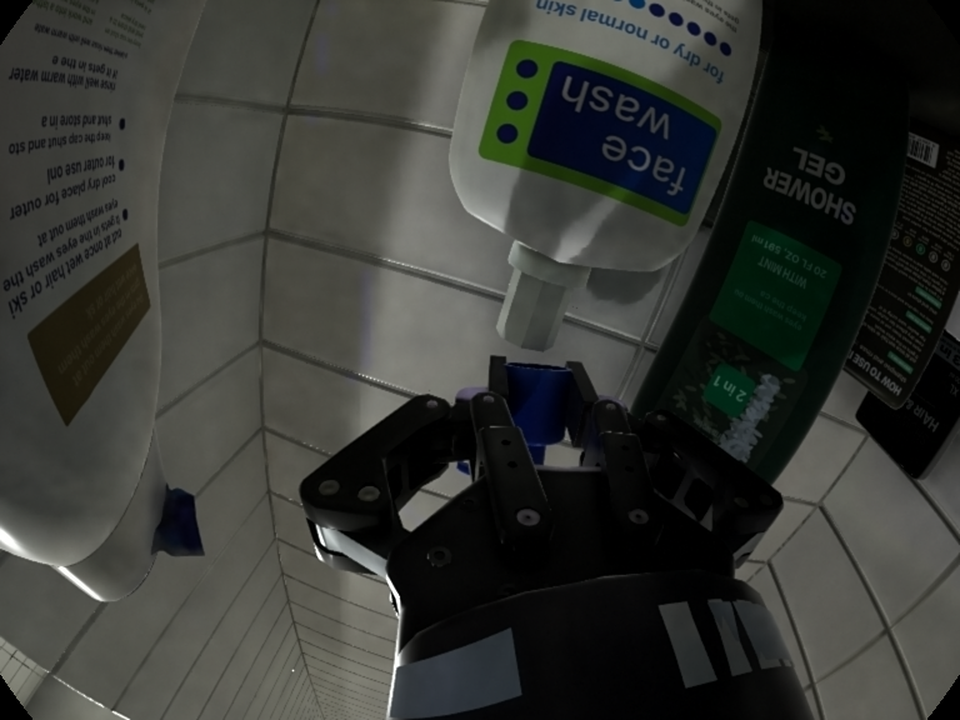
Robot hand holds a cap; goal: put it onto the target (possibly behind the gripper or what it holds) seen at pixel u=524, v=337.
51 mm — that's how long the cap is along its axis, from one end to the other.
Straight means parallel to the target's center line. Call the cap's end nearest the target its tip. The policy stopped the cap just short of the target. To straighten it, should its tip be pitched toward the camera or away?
Its tip should be pitched toward the camera.
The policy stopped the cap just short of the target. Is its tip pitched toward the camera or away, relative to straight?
Its tip is pitched away from the camera.
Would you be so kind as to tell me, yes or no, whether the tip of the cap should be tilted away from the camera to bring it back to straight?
No
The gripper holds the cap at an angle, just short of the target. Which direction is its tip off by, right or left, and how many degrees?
Left, 15 degrees
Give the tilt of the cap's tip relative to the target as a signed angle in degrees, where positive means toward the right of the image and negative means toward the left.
-15°
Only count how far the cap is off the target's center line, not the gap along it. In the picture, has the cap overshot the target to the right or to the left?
It has overshot to the right.
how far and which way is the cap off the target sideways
9.4 mm right
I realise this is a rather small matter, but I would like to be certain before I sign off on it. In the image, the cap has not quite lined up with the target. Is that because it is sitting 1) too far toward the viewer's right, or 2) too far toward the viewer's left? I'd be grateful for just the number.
1
